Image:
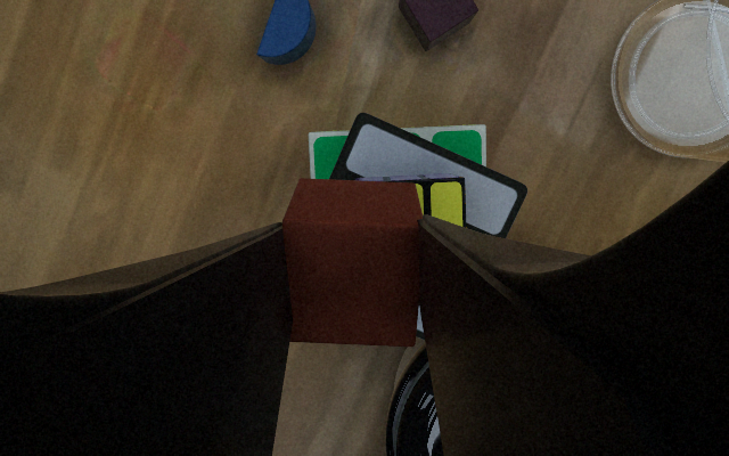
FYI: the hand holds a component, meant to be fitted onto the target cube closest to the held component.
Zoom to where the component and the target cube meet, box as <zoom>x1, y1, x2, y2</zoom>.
<zoom>230, 56, 630, 456</zoom>
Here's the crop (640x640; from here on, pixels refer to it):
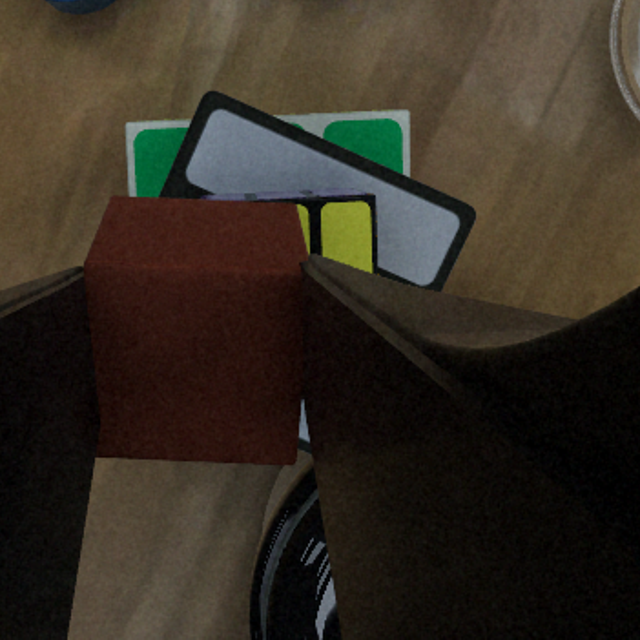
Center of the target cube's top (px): [286, 291]
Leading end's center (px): [200, 284]
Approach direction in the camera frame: [0.02, -0.13, 0.99]
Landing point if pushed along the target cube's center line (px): [203, 273]
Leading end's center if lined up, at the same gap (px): [291, 304]
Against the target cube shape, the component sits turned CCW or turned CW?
CW
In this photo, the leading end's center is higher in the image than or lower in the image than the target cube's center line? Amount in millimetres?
Higher, 2.7 mm
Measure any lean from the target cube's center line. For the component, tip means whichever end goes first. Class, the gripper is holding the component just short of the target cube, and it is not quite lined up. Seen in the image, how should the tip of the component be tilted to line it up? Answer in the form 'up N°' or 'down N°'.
down 14°
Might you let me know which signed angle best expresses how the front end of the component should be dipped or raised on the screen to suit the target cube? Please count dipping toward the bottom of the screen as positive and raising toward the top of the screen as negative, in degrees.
+14°
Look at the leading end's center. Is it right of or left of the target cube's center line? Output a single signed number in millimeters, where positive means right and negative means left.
-12.9
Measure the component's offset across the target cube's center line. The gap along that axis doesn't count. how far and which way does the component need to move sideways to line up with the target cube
12.9 mm right
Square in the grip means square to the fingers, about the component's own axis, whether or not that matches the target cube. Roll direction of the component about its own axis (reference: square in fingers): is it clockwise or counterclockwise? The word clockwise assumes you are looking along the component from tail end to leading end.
Clockwise
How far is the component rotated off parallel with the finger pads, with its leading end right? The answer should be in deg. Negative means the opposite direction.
0
